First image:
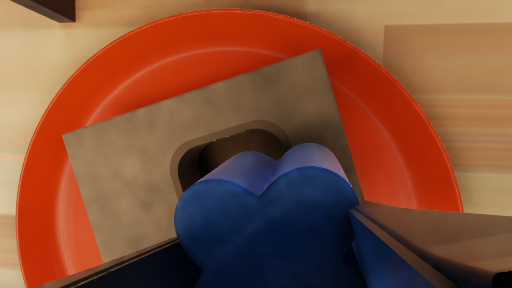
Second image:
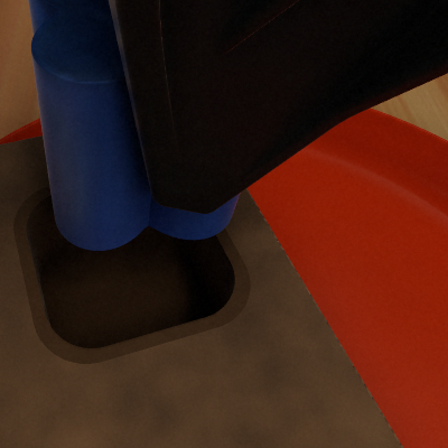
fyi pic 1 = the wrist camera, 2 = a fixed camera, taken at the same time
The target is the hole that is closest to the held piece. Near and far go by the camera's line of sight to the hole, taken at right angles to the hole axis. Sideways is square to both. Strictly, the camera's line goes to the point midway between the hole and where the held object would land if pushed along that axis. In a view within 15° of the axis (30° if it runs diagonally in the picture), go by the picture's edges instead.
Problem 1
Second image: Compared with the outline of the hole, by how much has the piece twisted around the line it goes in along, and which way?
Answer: Clockwise, 9°.

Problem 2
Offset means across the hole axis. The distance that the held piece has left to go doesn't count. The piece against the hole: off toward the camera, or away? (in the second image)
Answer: away

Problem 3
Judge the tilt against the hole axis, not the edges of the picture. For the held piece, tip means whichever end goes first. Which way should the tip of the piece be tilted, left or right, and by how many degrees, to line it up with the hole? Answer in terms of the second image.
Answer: Right, 2 degrees

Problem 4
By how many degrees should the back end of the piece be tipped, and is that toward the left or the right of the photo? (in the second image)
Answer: 2°, toward the left.

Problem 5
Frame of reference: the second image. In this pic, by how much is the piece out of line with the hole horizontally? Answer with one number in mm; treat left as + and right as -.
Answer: -2.1 mm

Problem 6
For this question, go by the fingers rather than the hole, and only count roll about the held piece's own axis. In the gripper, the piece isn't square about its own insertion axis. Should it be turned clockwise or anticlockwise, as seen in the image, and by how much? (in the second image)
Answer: anticlockwise, 6°

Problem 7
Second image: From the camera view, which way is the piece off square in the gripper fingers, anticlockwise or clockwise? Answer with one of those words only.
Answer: clockwise
